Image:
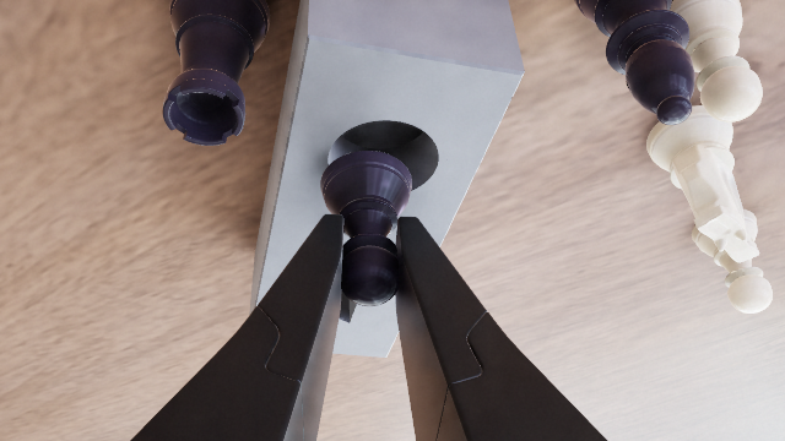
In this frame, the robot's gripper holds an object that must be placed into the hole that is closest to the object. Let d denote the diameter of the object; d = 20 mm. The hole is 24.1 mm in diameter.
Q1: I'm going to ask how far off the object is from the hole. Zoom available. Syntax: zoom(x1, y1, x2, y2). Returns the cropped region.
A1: zoom(200, 30, 510, 340)
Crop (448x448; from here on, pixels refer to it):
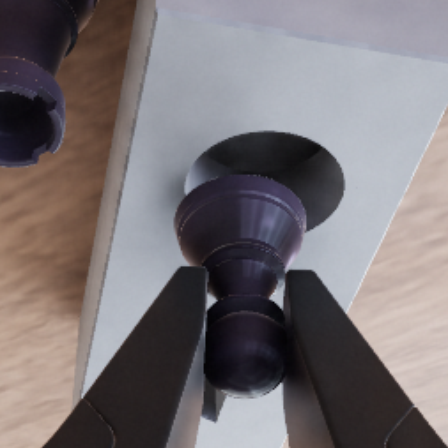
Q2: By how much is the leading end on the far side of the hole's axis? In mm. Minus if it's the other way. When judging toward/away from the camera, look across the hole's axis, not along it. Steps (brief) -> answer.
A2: Leading end at [240, 222], hole at [265, 189]
Gap along the axis ≈ 3.7 mm
Pushed straight in, it lands at [239, 204]
Its miss has a component of 14.8 px away from the camera
Scale that way ≈ 4.47 px/mm
Offset = 14.8 / 4.47 = 3.3 mm
Final answer: 3.3
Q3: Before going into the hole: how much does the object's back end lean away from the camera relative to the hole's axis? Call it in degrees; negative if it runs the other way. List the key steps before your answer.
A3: If it were straight, the object would be seen about 48° from end-on
It's seen about 44° from end-on
Its back end leans 48 - 44 = 4° towards the camera, so its leading end points away from the camera
Final answer: -4
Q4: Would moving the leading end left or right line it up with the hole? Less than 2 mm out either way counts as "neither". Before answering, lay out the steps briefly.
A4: Leading end at [240, 222], hole at [265, 189]
Gap along the axis ≈ 3.7 mm
Pushed straight in, it lands at [239, 204]
Its miss has a component of 26.1 px left
Scale that way ≈ 6.56 px/mm
Offset = 26.1 / 6.56 = 4.0 mm
Final answer: Right
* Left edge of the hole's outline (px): [185, 192]
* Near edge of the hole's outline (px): [263, 131]
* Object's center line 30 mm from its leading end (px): [246, 380]
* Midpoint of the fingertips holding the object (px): [254, 283]
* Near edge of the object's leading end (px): [237, 173]
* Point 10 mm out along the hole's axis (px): [267, 238]
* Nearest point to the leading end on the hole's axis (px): [266, 206]
